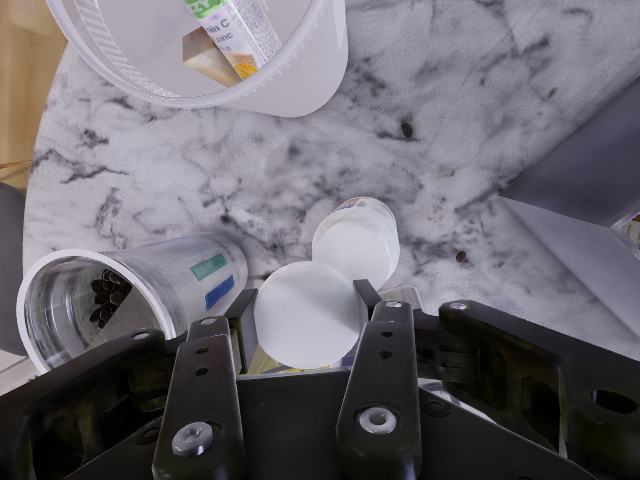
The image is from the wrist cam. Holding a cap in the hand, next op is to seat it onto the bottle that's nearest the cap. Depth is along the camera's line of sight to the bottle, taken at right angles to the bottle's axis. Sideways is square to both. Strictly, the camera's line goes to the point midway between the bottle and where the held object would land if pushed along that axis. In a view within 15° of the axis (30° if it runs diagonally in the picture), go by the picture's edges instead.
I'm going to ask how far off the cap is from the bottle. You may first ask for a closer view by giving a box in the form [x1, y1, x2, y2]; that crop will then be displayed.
[240, 170, 460, 390]
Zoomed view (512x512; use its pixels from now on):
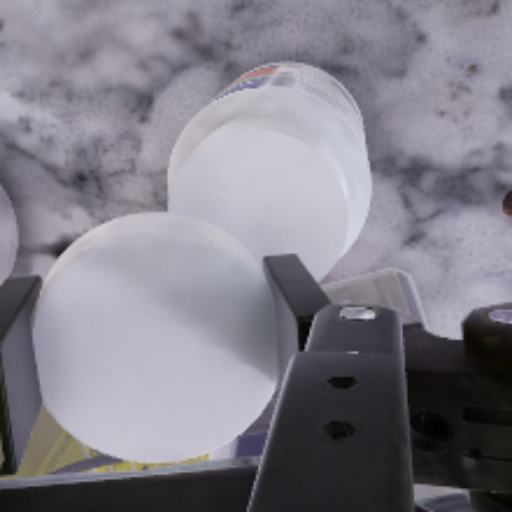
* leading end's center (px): (157, 325)
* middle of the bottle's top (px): (255, 218)
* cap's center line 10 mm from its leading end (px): (156, 351)
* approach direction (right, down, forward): [0.20, -0.23, 0.95]
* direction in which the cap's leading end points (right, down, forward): [-0.02, -0.25, 0.97]
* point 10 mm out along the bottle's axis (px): (250, 232)
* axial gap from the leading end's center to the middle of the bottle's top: 29.4 mm
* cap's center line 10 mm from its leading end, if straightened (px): (143, 350)
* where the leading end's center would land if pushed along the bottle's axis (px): (187, 269)
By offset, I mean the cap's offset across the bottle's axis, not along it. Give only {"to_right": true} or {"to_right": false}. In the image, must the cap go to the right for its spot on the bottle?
{"to_right": true}
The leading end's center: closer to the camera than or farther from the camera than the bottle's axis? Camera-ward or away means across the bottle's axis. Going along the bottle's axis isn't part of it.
farther
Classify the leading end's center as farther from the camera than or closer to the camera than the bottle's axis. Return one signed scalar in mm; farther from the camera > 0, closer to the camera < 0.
+18.5
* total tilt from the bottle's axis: 13.0 degrees
